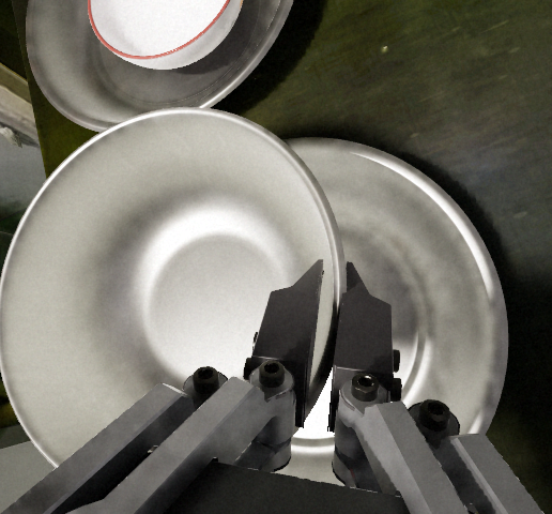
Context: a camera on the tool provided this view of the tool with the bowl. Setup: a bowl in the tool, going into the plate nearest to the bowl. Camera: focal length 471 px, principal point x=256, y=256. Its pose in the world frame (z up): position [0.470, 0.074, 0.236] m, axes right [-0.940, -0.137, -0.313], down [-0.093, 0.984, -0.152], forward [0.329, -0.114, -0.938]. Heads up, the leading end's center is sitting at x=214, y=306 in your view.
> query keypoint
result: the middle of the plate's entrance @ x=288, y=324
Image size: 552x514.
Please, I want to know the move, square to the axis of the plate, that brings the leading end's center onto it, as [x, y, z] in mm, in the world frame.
[-28.6, 3.0, 0.0]
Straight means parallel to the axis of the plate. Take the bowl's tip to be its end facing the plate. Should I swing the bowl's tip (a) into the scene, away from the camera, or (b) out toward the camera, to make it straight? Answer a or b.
a
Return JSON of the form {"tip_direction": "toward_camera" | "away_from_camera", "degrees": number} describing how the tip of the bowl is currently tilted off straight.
{"tip_direction": "toward_camera", "degrees": 2.0}
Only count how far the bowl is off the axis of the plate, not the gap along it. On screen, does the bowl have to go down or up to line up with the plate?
Down
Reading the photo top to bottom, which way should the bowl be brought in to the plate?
Toward the bottom
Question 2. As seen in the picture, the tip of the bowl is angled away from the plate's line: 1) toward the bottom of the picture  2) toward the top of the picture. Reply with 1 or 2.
1
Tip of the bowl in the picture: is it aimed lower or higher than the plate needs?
lower
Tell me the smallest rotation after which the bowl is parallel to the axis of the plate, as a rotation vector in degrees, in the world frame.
[-3, -2, 0]
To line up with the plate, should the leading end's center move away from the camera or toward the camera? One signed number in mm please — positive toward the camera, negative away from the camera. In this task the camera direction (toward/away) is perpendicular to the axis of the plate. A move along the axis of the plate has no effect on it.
28.5
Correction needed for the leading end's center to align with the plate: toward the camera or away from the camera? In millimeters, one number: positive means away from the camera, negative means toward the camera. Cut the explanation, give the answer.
-28.5
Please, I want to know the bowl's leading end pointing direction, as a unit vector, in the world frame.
[-0.04, 0.05, -1.00]
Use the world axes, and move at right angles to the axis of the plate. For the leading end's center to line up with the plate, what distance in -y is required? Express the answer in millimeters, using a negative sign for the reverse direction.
-3.0
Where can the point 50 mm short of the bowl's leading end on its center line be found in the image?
x=147, y=289
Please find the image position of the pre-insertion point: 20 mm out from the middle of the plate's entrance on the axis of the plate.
x=275, y=323
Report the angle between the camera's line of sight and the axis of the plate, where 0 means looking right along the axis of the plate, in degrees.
14.4 deg
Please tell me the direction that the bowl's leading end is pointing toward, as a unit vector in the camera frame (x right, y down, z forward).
[0.34, 0.20, 0.92]
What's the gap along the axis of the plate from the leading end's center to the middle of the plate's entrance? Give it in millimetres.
Unclear when looking along the axis: about 1 to 22 mm. A side view would settle it.
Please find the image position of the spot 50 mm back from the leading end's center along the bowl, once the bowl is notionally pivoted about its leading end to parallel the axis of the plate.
x=151, y=297
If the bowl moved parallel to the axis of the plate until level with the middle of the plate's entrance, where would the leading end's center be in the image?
x=227, y=308
